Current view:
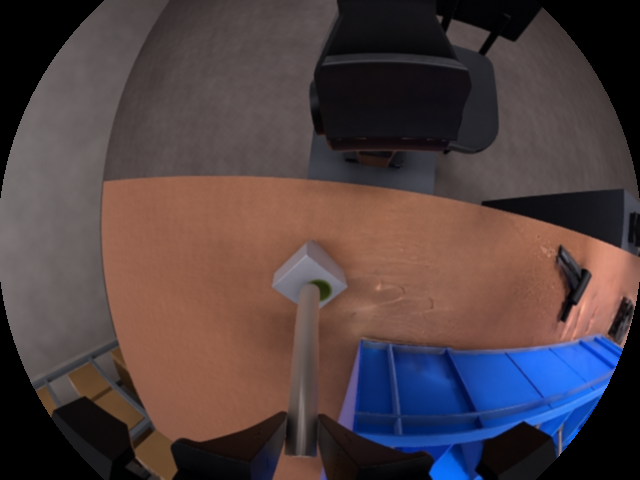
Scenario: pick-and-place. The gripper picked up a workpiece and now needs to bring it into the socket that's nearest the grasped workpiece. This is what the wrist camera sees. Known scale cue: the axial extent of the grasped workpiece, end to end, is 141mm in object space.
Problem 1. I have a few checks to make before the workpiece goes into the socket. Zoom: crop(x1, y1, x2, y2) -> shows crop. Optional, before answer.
crop(270, 240, 380, 350)
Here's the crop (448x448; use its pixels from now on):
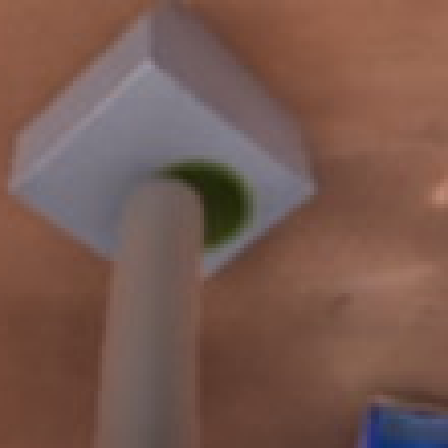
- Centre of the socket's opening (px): (196, 208)
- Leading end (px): (163, 202)
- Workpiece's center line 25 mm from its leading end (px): (157, 287)
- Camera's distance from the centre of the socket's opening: 21.8 cm
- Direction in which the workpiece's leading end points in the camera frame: [0.01, -0.54, 0.84]
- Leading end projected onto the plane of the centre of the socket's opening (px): (162, 182)
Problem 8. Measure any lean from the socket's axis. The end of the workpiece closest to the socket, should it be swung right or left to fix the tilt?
It should be swung left.
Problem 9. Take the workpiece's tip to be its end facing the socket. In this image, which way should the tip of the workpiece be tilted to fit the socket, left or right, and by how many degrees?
Left, 5 degrees
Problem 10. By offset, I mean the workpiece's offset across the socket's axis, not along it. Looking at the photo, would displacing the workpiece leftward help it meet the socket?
No
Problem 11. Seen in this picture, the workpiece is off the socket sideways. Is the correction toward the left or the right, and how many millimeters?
Toward the right, 7.5 mm
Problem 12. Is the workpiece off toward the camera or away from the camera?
toward the camera
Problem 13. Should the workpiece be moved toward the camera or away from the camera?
away from the camera
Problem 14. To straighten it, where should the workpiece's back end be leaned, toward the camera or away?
It should be leaned toward the camera.
